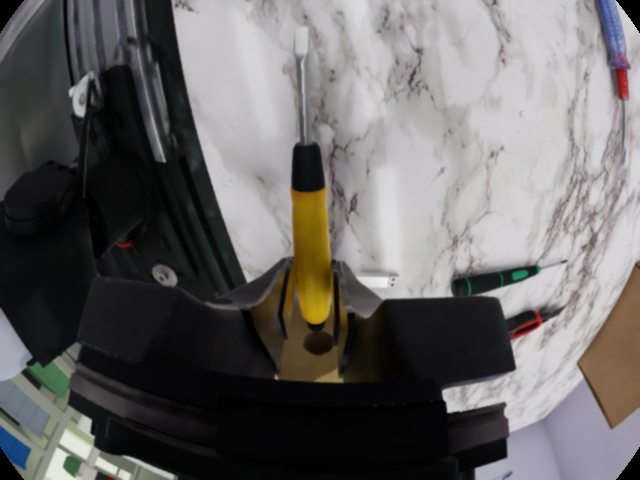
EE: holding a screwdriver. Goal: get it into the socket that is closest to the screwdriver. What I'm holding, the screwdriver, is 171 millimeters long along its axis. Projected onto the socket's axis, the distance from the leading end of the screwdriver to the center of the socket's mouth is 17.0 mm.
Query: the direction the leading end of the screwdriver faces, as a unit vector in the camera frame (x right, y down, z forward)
[0.03, 0.82, 0.57]

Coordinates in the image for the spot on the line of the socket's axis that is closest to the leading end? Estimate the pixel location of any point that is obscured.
[316, 327]

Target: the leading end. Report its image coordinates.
[316, 327]

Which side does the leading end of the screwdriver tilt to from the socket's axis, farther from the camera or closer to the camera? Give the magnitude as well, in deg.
5 degrees farther

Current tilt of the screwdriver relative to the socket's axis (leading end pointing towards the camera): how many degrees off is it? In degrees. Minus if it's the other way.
-5

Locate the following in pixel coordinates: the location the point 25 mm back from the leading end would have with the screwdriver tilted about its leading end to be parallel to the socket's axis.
[313, 301]

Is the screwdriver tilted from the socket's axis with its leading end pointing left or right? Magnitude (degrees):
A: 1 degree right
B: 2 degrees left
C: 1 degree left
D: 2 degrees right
B

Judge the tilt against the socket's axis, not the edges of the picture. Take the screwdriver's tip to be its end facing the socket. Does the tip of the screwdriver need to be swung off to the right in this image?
Yes.

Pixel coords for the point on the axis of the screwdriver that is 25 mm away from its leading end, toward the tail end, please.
[315, 304]

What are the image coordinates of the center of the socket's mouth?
[318, 342]

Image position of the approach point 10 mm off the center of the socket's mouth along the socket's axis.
[317, 334]

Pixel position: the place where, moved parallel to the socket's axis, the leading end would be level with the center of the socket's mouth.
[318, 342]
